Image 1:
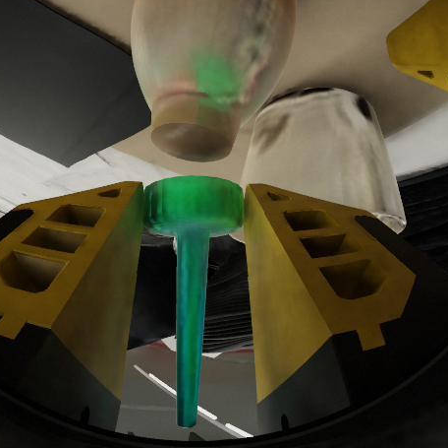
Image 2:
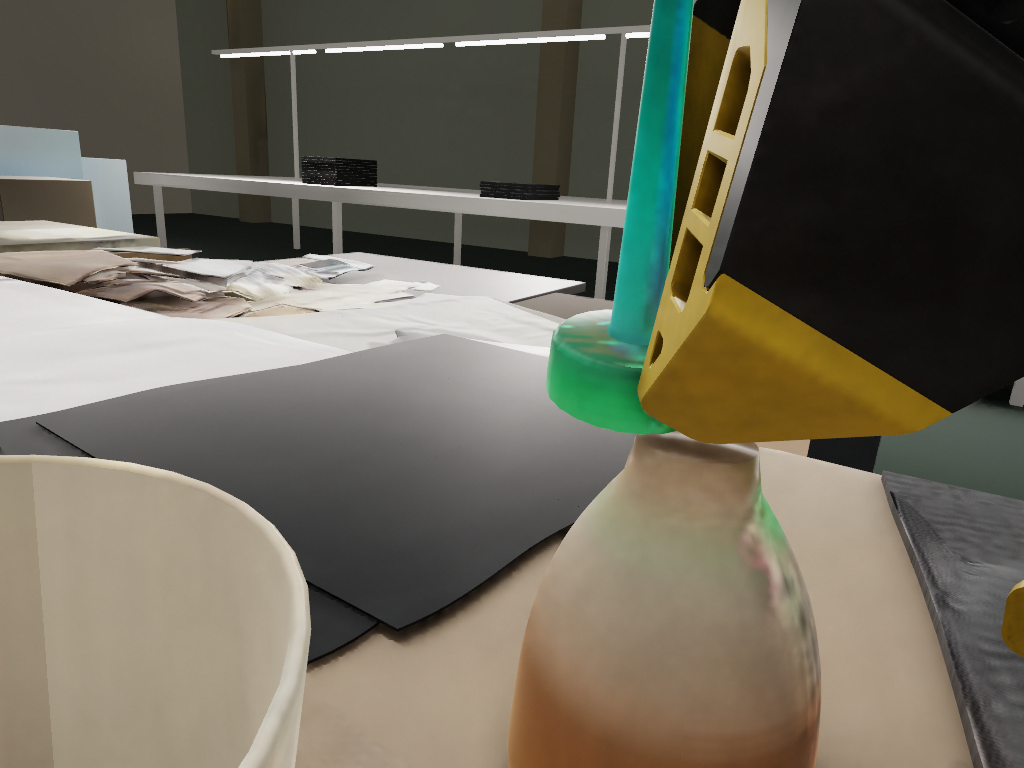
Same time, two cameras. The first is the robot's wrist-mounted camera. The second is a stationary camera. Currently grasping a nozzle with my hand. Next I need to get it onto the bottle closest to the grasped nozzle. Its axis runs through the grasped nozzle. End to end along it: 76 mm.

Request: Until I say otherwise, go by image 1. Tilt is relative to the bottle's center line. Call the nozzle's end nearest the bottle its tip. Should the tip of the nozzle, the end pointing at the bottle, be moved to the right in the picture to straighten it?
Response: Yes
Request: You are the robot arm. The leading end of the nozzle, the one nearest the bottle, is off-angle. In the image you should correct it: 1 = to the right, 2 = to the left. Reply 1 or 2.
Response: 1
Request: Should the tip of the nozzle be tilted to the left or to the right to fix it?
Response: The tip should be tilted to the right.
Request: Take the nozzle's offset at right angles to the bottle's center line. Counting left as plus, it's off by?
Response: -3 mm
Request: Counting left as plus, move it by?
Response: 3 mm
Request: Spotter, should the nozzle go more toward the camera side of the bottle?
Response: Yes
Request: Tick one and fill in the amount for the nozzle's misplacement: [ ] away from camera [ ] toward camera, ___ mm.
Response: Away from camera, 15 mm
